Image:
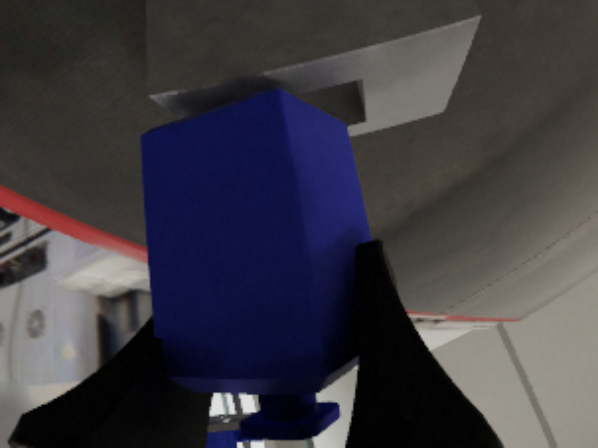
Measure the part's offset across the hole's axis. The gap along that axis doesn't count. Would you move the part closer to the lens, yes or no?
No
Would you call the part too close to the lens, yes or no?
Yes
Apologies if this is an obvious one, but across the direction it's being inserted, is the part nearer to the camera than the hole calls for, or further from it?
nearer
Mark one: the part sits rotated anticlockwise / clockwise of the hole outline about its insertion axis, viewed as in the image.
anticlockwise
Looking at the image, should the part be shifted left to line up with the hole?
No
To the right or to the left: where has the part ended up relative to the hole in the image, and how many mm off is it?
To the left, 15.2 mm
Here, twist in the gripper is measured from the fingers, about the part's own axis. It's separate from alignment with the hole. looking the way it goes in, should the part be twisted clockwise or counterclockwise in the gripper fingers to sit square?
clockwise
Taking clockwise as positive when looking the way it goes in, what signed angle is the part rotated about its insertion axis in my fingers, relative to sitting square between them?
-9°
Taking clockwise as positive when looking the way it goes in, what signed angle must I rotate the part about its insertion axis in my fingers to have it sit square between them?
9°
